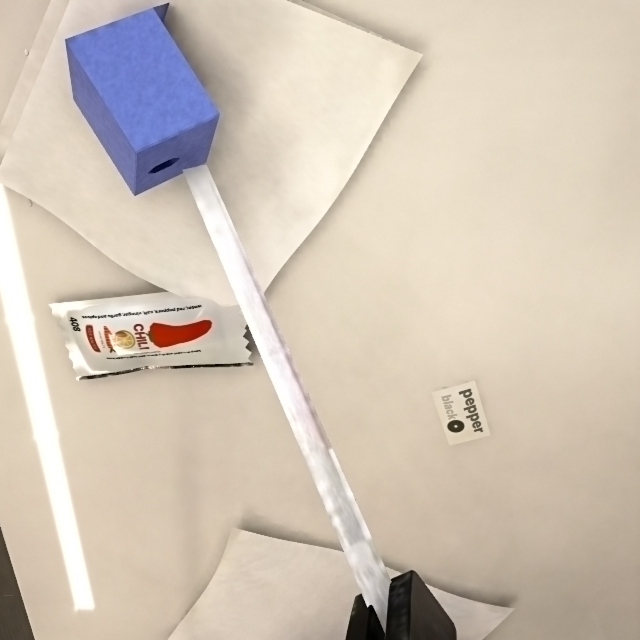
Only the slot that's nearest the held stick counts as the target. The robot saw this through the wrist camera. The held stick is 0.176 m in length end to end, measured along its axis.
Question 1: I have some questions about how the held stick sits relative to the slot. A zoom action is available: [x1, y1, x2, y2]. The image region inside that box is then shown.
[90, 130, 230, 270]
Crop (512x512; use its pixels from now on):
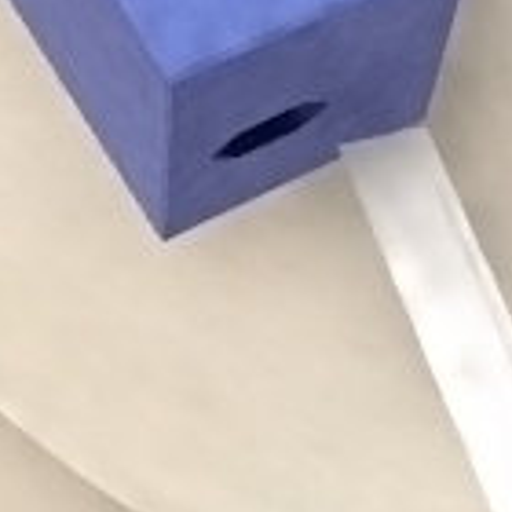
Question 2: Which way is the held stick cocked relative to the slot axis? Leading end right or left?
Right
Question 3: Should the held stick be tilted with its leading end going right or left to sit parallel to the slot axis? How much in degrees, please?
8° left
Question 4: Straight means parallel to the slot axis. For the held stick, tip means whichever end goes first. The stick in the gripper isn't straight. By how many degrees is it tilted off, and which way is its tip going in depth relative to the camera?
20°, tip away from the camera
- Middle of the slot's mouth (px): (270, 130)
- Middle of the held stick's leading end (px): (382, 136)
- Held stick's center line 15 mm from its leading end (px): (436, 261)
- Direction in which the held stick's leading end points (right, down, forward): [-0.40, -0.84, 0.36]
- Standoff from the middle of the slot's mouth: 0.6 cm
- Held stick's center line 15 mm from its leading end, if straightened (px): (468, 271)
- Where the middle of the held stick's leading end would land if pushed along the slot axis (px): (349, 84)
